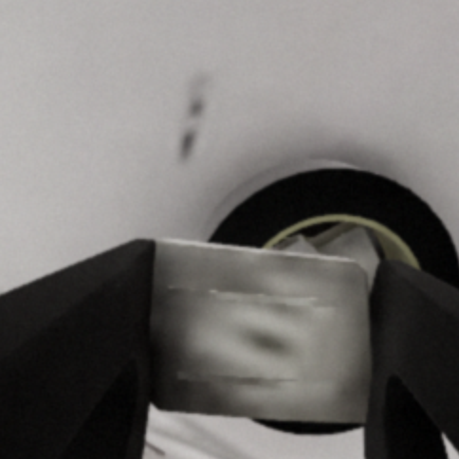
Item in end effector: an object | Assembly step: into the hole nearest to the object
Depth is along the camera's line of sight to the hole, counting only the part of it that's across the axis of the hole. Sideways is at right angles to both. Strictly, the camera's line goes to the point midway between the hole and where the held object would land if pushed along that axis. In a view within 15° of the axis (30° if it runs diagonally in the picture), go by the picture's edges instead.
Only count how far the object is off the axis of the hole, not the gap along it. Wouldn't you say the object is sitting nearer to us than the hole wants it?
Yes
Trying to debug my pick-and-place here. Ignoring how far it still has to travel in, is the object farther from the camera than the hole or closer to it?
Closer
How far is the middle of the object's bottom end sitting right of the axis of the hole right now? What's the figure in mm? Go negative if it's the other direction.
-11
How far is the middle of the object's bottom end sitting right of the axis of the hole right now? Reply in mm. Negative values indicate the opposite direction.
-11
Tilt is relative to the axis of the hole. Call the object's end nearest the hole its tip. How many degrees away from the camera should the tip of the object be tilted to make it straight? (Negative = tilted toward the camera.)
-12°
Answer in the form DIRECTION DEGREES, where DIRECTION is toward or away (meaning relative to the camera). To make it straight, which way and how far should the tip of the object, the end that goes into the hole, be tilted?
toward 12
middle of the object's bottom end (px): x=261, y=324
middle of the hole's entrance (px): x=333, y=313
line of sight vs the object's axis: 11°
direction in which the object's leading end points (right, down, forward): [-0.09, -0.02, 1.00]
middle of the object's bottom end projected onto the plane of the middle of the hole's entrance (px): x=241, y=262
